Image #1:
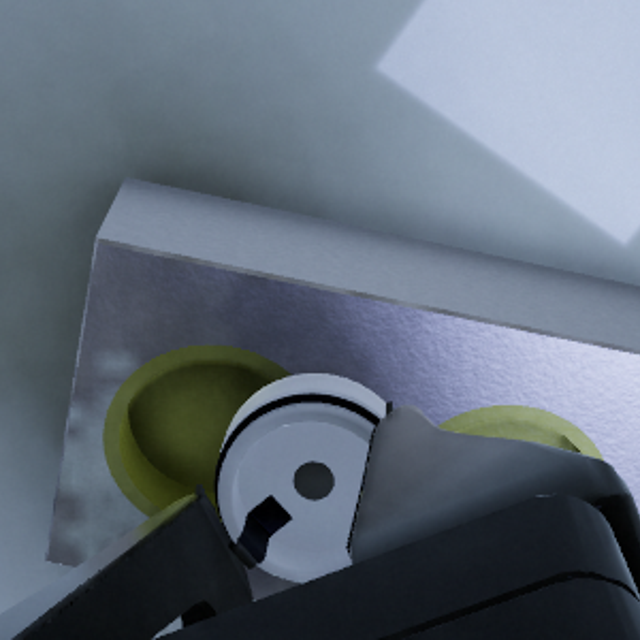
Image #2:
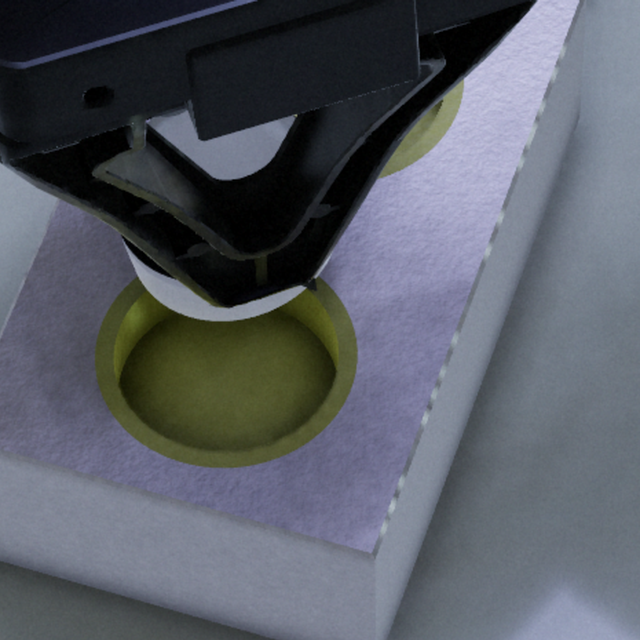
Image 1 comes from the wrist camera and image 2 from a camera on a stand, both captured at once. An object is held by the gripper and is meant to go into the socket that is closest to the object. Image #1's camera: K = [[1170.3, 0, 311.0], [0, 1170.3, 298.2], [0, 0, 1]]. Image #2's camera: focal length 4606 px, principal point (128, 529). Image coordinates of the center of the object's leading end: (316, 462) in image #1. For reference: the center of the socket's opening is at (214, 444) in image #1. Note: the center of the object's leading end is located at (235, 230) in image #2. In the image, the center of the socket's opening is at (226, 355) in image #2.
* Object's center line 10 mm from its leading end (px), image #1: (312, 489)
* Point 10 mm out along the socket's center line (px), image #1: (208, 481)
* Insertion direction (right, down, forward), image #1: [0.01, -0.40, 0.92]
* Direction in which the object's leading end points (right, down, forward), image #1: [0.05, -0.22, 0.97]
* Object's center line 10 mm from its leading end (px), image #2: (218, 187)
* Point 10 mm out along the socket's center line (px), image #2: (223, 311)
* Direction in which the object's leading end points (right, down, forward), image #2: [0.23, 0.47, 0.85]
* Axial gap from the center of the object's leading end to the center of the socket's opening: 5.4 mm
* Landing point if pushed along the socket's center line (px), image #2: (237, 254)
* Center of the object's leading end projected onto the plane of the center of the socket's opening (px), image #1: (316, 443)

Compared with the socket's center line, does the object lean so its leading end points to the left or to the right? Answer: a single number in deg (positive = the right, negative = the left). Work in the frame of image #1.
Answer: +3

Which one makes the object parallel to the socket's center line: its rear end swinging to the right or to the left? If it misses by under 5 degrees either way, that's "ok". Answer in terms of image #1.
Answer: ok

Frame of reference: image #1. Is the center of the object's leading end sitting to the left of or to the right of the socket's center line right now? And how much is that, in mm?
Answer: 15.0 mm right

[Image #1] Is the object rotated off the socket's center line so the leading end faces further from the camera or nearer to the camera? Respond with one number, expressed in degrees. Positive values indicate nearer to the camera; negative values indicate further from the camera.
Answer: -10

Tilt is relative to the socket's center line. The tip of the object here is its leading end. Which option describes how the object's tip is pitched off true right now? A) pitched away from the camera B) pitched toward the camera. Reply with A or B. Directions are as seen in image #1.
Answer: A

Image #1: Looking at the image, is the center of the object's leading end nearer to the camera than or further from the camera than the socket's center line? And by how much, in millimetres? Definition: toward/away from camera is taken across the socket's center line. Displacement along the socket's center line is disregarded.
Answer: 1.6 mm nearer

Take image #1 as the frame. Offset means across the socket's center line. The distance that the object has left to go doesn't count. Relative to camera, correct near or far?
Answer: Far

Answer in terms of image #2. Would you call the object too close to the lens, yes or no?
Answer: No
